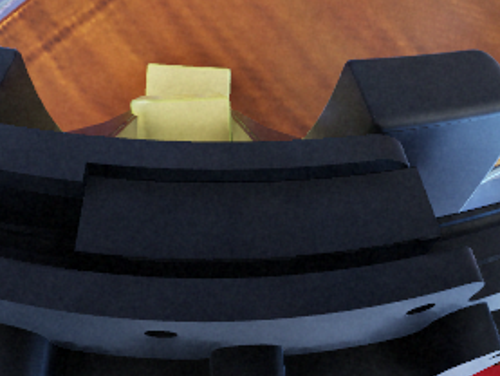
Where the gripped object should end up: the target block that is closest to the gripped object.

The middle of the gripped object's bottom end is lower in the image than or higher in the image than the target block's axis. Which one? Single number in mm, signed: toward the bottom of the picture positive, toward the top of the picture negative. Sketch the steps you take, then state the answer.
Leading end at [184, 136], target block at [186, 106]
Gap along the axis ≈ 1.0 mm
Pushed straight on, it lands at [184, 136]
Its miss has a component of 30.3 px toward the bottom of the picture
Scale that way ≈ 2.74 px/mm
Offset = 30.3 / 2.74 = 11.1 mm
Answer: 11.1
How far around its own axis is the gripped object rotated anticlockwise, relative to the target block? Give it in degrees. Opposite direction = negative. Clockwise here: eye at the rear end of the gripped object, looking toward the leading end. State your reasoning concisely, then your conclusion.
Across its leading end, its midline runs from [143, 138] to [225, 133]
Matched to the target block, that would run from [143, 133] to [225, 138]
So it's rolled about 7° anticlockwise
Answer: 7
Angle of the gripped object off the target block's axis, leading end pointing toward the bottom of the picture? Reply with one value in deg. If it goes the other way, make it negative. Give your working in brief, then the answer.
Leading end at [184, 136]
10 mm back along its center line: [184, 140]
If it were straight, that would be at [183, 140]
The difference has a component of 0.1 px toward the bottom of the picture
At about 2.9 px/mm, that's 0.1 / 2.9 = 0.0 mm
Its rear end leans asin(0.0 / 10) = 0° that way
Answer: 0
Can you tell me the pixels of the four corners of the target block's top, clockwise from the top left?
[146, 63], [230, 67], [227, 147], [142, 142]
